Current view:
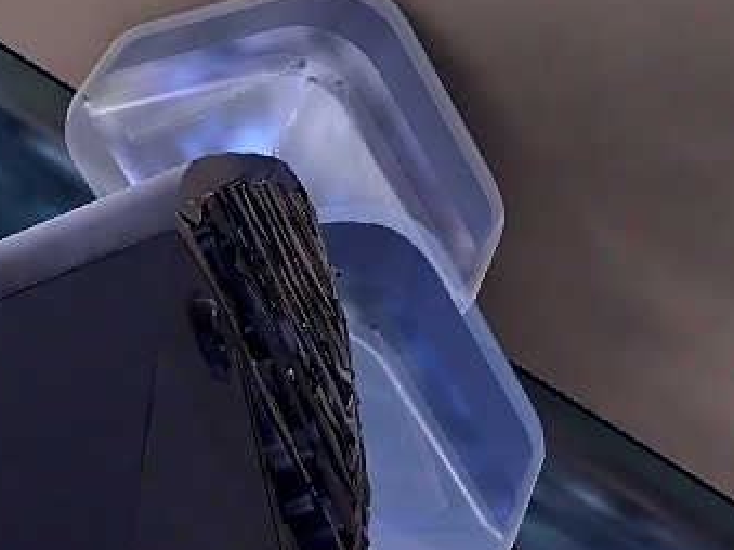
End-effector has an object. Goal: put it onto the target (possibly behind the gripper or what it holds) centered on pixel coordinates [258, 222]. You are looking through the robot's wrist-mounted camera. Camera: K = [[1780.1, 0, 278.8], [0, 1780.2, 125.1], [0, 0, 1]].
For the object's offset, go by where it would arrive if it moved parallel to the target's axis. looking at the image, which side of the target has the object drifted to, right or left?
right

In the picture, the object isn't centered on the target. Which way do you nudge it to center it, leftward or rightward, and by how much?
Leftward, 12 mm

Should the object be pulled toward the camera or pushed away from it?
pulled
